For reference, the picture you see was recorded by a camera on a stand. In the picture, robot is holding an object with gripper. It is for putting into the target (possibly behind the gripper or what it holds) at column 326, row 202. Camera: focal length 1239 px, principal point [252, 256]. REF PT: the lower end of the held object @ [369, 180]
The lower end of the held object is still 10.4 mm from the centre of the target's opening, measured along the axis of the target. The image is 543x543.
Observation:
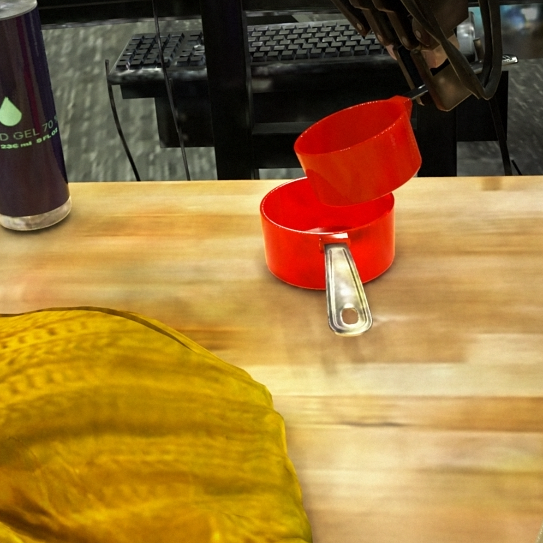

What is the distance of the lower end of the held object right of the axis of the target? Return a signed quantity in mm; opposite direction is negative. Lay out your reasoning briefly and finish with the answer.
Bottom at [369, 180], target at [326, 202]
Gap along the axis ≈ 10.4 mm
Pushed straight in, it lands at [370, 197]
Its miss has a component of 43.7 px right
Scale that way ≈ 1.86 px/mm
Offset = 43.7 / 1.86 = 23.5 mm
=> 23.5

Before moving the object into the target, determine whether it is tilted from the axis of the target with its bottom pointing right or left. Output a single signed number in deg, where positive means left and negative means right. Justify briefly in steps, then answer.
Bottom at [369, 180]
30 mm back along its center line: [350, 130]
If it were straight, that would be at [367, 128]
The difference has a component of 16.9 px left
At about 1.91 px/mm, that's 16.9 / 1.91 = 8.8 mm
Its upper end leans asin(8.8 / 30) = 17° that way, so its bottom points right
=> -17

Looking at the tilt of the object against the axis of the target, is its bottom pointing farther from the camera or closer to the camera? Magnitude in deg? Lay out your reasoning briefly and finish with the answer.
If it were straight, the object would be seen about 65° from end-on
It's seen about 68° from end-on
Its upper end leans 68 - 65 = 3° farther from the camera, so its bottom points closer to the camera
=> Closer, 3°

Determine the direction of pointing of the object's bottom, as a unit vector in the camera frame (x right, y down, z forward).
[0.37, 0.84, 0.39]

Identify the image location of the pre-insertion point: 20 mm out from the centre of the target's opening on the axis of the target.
[324, 168]

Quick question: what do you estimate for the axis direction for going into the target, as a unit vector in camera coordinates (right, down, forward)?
[0.08, 0.87, 0.48]

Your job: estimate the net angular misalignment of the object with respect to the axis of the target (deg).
17°

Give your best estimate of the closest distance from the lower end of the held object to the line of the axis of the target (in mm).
23.7 mm
